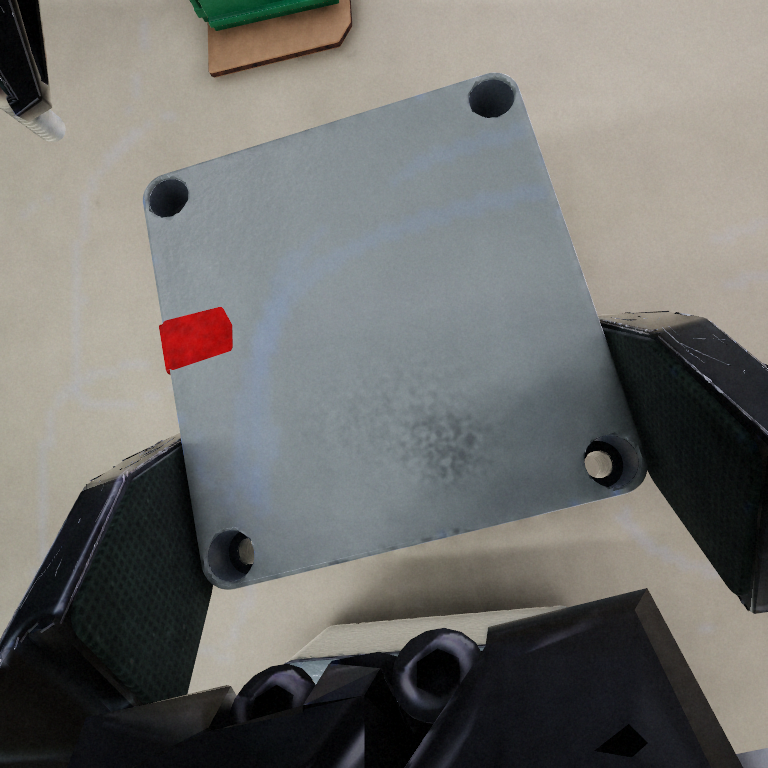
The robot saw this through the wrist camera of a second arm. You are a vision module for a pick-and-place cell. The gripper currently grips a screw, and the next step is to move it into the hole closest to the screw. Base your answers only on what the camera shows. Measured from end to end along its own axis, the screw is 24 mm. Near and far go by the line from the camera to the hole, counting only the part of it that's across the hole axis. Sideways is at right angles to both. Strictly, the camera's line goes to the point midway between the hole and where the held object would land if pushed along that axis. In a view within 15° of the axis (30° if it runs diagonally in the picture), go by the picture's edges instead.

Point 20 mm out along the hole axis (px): (101, 133)
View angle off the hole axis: 40°
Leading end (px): (54, 131)
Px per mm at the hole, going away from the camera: 4.5

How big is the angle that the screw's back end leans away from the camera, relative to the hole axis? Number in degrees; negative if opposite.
-12

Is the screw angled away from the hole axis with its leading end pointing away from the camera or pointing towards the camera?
Away
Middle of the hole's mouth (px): (167, 196)

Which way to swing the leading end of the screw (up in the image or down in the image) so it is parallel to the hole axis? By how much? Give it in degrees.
Down, 1°
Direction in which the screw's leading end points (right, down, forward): [0.02, 0.02, 1.00]

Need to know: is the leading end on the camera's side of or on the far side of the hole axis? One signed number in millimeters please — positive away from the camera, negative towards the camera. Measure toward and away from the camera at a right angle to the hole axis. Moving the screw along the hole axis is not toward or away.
3.7

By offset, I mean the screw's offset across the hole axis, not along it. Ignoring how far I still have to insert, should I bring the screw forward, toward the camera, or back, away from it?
I should bring it forward.

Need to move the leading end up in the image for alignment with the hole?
Yes
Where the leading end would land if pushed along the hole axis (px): (139, 202)
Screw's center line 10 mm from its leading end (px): (11, 97)
